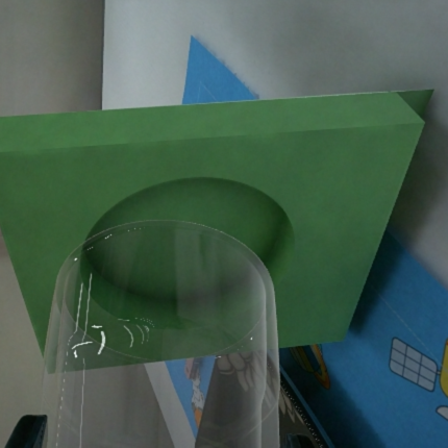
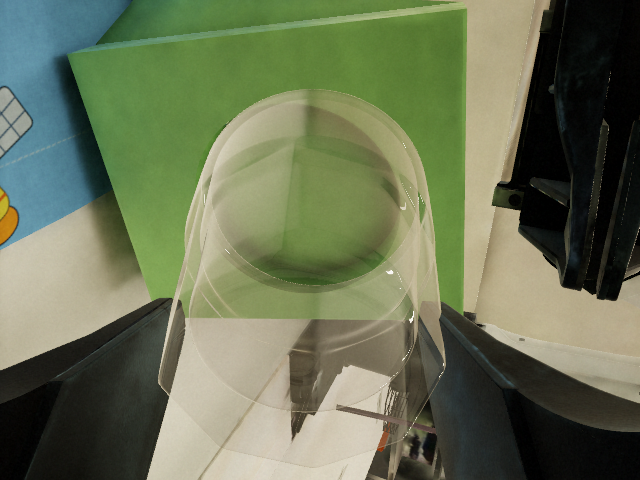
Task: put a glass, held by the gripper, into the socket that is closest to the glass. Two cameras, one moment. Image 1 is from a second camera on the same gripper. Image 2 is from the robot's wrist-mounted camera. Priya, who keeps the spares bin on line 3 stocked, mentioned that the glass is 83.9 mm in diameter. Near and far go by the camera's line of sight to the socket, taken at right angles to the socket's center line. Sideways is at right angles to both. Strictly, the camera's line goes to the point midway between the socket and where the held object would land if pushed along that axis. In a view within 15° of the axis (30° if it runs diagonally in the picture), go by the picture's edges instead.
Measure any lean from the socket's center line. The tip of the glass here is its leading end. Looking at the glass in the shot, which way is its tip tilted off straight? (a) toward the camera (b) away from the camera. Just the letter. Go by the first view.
b
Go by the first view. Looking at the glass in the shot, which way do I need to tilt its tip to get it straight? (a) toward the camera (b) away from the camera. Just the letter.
a
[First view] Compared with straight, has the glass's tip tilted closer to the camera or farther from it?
Farther from the camera.
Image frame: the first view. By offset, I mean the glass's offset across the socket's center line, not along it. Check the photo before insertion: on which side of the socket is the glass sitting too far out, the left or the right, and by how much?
The left, 11.7 mm
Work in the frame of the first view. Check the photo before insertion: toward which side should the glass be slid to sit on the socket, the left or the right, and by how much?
The right, 11.7 mm
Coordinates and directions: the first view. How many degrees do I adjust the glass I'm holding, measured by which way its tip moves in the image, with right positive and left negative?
-8°
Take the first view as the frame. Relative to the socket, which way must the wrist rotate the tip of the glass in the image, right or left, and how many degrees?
Left, 8 degrees
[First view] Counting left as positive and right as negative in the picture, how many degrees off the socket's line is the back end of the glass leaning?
8°
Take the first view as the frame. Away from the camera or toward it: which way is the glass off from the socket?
away
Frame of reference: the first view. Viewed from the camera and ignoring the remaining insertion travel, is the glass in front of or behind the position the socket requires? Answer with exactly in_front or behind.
behind
